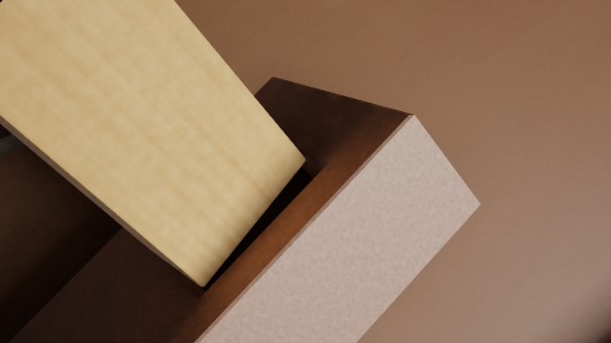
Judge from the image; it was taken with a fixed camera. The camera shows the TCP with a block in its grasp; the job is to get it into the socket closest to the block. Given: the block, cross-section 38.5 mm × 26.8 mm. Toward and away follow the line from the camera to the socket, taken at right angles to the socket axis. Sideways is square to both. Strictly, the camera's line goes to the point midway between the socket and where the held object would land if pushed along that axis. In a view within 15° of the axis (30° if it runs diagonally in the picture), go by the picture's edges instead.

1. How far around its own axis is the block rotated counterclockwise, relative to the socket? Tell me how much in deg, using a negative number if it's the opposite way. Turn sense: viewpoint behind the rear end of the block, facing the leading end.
7
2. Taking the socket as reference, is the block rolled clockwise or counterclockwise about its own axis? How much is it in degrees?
counterclockwise, 7 degrees
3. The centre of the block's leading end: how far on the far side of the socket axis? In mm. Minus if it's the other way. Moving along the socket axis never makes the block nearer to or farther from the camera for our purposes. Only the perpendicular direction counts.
-0.3
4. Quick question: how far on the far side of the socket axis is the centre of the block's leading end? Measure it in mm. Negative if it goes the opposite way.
-0.3
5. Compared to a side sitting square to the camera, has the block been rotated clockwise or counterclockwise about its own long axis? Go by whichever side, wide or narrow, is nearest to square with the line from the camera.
counterclockwise
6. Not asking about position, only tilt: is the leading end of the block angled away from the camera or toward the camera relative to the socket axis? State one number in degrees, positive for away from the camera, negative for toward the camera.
9
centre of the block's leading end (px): [227, 207]
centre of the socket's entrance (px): [240, 210]
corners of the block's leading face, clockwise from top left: [247, 138], [308, 159], [203, 289], [151, 251]
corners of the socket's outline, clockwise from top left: [276, 137], [329, 162], [198, 299], [162, 253]
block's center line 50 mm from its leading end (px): [82, 63]
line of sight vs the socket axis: 64 degrees
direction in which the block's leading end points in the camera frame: [0.53, 0.61, 0.59]
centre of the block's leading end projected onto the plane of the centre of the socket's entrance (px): [236, 216]
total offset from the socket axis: 1.8 mm
